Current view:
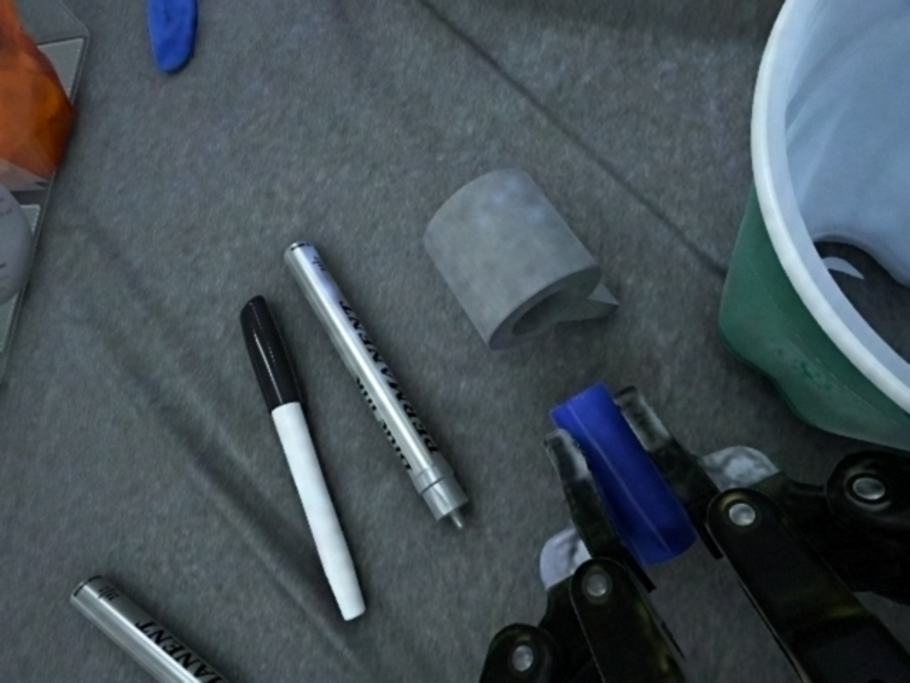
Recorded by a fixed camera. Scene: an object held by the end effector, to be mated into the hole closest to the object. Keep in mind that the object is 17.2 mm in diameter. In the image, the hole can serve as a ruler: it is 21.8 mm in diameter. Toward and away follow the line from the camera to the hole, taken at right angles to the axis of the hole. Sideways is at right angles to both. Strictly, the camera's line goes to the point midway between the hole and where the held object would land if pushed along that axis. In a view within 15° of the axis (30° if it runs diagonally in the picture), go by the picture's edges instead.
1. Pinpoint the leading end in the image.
x=574, y=396

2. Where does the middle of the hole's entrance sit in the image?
x=545, y=311

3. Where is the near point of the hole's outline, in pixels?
x=539, y=301

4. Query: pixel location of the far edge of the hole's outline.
x=550, y=320

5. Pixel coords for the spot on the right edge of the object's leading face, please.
x=601, y=380

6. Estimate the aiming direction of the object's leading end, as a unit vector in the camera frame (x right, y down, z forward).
[-0.50, -0.84, 0.22]

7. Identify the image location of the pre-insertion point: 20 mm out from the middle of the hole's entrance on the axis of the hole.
x=587, y=371

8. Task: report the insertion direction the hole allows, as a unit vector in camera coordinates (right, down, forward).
[-0.50, -0.81, 0.32]

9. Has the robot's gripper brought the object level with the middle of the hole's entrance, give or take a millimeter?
No

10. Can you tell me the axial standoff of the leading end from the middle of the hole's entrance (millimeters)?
23.5 mm

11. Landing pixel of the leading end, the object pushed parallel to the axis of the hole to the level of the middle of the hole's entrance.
x=527, y=327

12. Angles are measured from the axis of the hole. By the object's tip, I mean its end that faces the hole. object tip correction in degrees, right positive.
-2

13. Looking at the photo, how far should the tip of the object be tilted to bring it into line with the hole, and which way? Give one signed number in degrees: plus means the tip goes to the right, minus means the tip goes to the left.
-2°

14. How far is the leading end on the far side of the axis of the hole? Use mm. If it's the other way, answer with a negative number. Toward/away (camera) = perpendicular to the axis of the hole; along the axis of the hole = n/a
2.4

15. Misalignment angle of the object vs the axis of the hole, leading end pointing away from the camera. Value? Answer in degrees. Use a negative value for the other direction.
-6

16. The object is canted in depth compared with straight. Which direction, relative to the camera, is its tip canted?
Toward the camera
